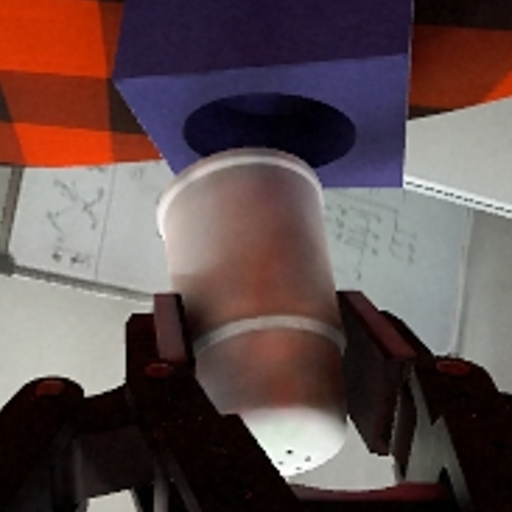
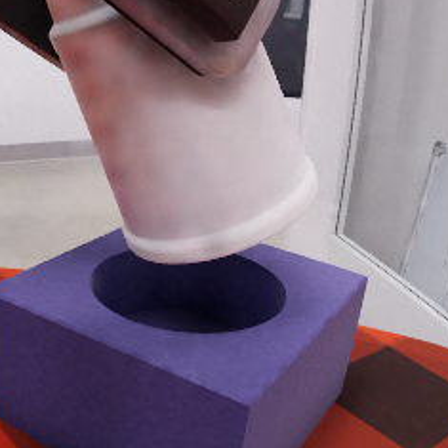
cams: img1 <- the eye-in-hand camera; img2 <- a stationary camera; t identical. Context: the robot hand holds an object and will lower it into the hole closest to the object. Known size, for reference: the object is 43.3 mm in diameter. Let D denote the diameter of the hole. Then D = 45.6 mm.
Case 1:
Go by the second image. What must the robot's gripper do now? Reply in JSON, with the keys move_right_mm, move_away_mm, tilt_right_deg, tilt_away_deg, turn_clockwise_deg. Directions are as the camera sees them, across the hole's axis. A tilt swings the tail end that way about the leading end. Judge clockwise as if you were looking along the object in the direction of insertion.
{"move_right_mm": -5.8, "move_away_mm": 1.7, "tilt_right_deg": 23, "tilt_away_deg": 8, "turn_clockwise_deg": 0}
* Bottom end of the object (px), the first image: (237, 206)
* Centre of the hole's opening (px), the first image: (266, 137)
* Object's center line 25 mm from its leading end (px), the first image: (250, 280)
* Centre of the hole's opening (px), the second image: (188, 283)
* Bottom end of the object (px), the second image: (221, 208)
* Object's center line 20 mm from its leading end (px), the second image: (189, 124)
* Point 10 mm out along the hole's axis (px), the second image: (191, 242)
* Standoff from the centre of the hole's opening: 1.94 cm
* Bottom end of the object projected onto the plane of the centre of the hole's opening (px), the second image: (213, 288)
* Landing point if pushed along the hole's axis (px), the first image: (245, 140)
